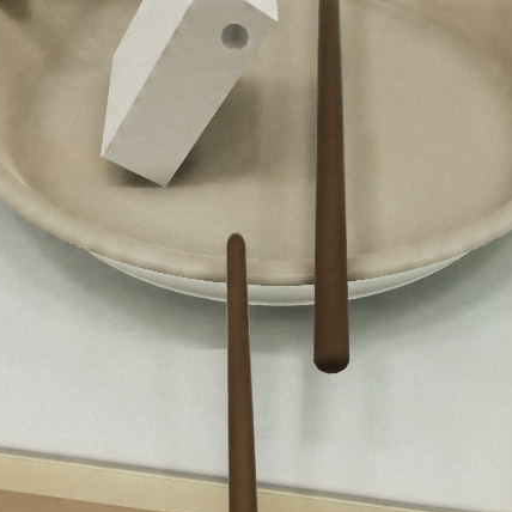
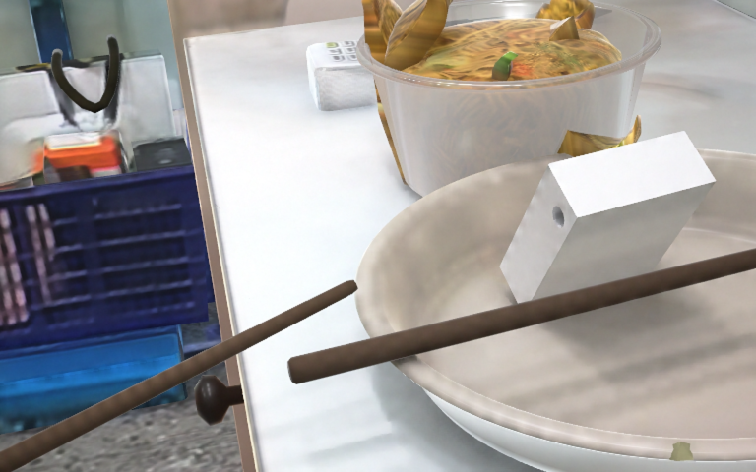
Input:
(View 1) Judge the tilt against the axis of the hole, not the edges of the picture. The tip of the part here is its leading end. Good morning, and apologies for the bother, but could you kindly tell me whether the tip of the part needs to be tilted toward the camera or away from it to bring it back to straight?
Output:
Away
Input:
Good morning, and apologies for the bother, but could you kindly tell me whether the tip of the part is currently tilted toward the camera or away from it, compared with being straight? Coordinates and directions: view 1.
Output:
Toward
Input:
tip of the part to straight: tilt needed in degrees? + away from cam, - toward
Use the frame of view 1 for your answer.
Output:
+13°
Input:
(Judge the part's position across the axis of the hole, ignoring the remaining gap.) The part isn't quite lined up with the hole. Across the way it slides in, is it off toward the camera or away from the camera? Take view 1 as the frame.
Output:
away
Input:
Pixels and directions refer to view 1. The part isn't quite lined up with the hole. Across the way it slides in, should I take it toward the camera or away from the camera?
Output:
toward
